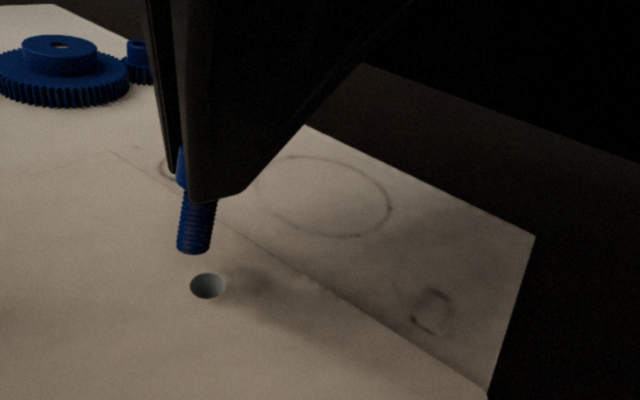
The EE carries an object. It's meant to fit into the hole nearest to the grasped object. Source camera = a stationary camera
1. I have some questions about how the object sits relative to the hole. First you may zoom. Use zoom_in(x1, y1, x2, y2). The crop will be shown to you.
zoom_in(110, 170, 280, 340)
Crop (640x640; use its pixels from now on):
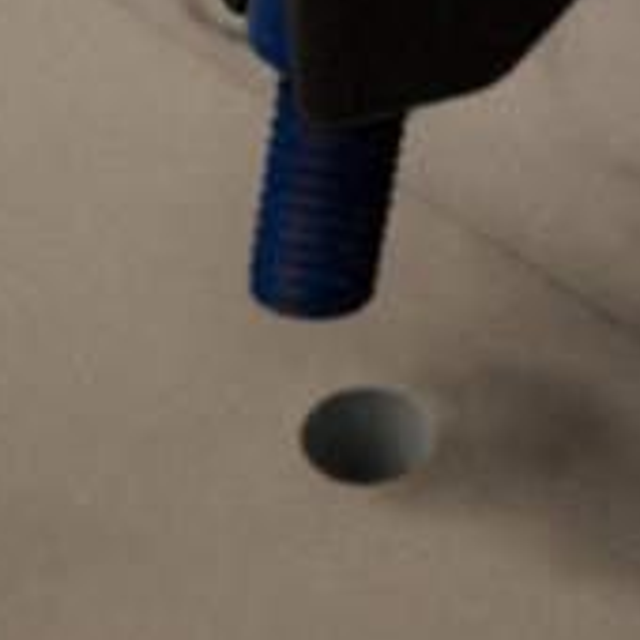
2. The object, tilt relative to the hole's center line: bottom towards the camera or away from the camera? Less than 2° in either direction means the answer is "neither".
towards
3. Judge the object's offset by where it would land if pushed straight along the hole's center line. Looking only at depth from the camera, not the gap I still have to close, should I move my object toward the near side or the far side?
Toward the far side.
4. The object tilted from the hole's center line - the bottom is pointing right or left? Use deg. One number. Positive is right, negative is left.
-6
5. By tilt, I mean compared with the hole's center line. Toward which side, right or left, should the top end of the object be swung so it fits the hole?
left
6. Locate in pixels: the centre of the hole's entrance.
(368, 433)
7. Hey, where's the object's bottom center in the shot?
(311, 288)
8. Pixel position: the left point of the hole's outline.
(302, 433)
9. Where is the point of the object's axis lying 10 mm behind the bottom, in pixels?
(334, 153)
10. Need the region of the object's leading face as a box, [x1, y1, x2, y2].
[246, 257, 374, 321]
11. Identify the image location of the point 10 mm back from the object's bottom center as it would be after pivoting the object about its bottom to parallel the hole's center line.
(315, 170)
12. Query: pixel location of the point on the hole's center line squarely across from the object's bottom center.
(379, 279)
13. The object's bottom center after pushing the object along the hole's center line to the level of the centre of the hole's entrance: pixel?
(305, 444)
